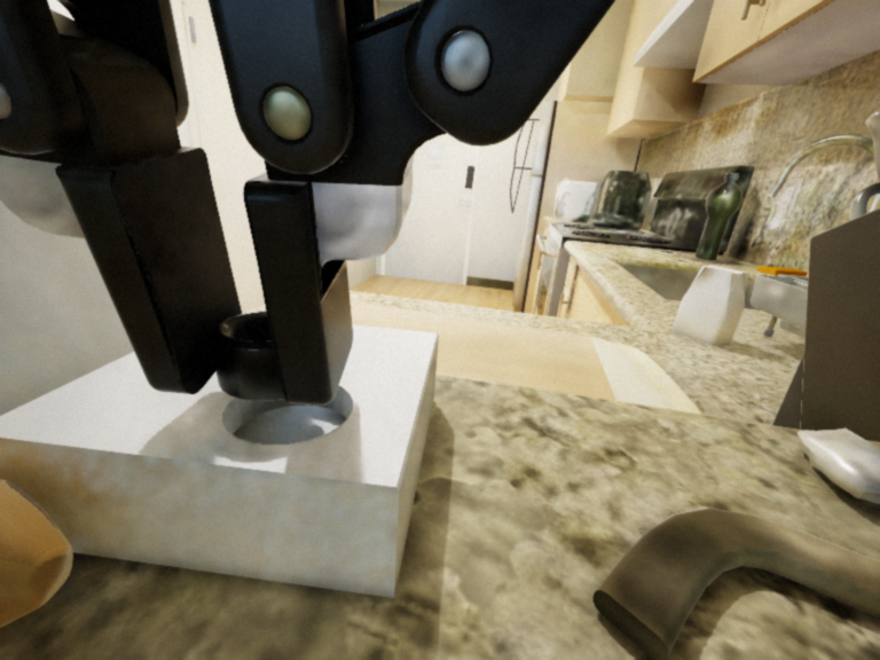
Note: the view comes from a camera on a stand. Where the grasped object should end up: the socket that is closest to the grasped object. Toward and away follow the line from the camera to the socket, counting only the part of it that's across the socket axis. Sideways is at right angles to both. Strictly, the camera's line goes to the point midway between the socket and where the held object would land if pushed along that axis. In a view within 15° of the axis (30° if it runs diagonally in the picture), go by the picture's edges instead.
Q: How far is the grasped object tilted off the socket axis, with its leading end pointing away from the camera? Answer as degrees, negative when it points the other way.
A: 0

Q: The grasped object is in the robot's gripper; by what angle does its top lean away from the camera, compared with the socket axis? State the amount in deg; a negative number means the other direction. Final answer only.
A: 0

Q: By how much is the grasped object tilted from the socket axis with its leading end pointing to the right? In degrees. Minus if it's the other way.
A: 0

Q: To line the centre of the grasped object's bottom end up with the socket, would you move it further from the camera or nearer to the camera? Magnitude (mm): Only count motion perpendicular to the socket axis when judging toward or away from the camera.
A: 7.1 mm nearer

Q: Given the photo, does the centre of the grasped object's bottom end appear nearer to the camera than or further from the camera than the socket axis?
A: Further

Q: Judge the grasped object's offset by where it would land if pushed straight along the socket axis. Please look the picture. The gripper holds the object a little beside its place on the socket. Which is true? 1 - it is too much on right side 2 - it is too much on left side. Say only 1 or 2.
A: 2

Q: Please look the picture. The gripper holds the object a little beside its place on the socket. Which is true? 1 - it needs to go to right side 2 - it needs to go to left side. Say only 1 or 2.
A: 1

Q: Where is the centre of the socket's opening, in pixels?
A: (291, 406)

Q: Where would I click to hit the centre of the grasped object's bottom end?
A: (273, 377)

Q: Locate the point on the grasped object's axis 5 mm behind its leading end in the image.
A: (271, 355)

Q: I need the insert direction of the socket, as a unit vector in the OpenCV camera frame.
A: [-0.07, 0.93, 0.36]

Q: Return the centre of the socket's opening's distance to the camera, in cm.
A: 8.3 cm

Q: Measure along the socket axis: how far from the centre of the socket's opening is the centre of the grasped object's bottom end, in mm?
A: 3.3 mm

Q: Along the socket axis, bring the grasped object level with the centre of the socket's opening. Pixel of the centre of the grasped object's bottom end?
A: (275, 390)

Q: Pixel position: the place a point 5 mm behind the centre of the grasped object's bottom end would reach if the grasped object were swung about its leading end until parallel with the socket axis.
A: (271, 355)
